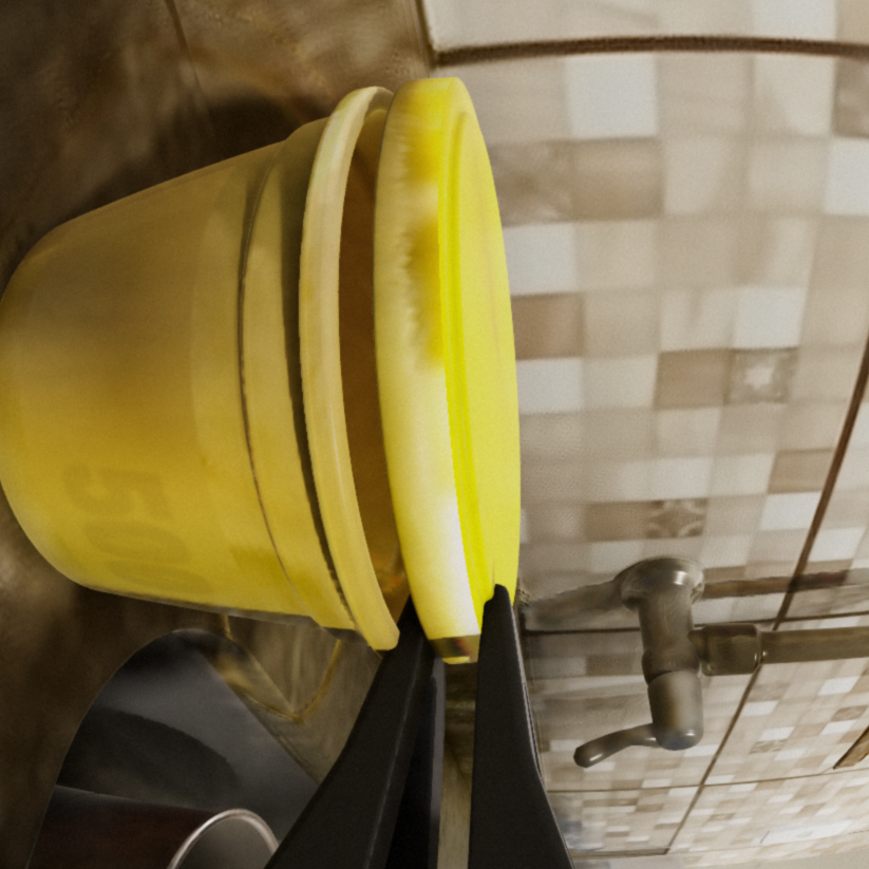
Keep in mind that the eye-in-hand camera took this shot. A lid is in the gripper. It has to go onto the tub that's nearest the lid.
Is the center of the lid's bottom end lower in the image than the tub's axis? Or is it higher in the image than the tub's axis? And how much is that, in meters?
0.0007 m higher
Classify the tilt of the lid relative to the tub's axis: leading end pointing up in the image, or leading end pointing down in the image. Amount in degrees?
0.0 degrees
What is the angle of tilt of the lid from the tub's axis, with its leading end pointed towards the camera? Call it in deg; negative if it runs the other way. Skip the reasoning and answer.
0.2
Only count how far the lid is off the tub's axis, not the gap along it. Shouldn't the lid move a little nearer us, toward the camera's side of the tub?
Yes
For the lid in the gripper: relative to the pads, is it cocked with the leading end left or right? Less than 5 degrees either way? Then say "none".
Left
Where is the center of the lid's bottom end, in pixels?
[449, 370]
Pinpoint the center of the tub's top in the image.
[426, 375]
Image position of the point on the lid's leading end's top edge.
[429, 100]
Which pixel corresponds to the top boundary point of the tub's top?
[407, 103]
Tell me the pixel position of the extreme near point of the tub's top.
[332, 383]
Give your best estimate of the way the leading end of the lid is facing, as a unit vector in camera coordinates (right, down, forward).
[-0.98, 0.05, 0.18]
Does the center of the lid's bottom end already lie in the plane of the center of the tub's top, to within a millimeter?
No
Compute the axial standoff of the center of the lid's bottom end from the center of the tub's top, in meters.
0.0040
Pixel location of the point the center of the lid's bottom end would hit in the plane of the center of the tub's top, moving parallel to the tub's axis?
[430, 371]
